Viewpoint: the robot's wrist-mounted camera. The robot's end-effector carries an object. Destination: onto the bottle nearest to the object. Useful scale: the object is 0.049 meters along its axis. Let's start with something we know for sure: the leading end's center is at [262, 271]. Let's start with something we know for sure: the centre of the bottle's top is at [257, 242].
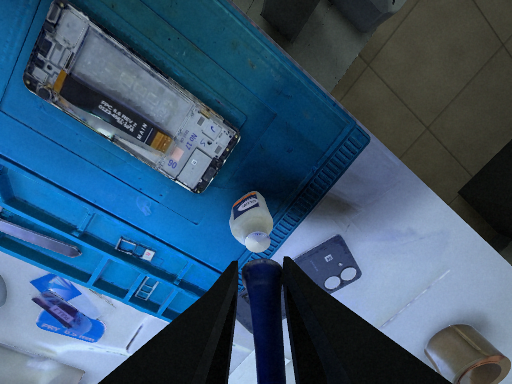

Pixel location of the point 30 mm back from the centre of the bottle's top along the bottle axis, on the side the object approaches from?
[262, 272]
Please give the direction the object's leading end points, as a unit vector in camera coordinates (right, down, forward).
[-0.05, -0.48, 0.88]
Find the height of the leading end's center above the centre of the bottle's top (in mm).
28.9 mm
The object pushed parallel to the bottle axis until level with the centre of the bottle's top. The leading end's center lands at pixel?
[257, 242]
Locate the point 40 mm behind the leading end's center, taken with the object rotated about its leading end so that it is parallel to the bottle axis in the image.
[274, 349]
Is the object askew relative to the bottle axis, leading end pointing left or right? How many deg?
right, 3 degrees
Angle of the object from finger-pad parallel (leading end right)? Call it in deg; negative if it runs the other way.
-3
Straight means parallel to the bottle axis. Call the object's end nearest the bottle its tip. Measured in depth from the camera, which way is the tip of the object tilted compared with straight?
Toward the camera
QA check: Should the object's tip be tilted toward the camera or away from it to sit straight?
The tip should be tilted 10° away from the camera.
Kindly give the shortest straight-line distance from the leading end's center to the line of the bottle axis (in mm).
0.3 mm
